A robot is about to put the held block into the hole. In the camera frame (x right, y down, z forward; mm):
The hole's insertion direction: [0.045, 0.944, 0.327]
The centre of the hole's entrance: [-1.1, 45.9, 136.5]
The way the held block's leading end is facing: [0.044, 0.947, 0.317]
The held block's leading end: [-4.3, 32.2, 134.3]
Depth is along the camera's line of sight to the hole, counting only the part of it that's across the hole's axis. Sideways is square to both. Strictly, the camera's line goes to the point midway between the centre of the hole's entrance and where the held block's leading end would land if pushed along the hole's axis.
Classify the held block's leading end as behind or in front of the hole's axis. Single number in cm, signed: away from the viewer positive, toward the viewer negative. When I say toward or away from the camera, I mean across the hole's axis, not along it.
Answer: 0.3

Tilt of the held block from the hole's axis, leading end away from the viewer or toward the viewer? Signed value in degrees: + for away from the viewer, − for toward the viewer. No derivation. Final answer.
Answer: -0.6

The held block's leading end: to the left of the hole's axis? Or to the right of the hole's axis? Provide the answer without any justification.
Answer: left
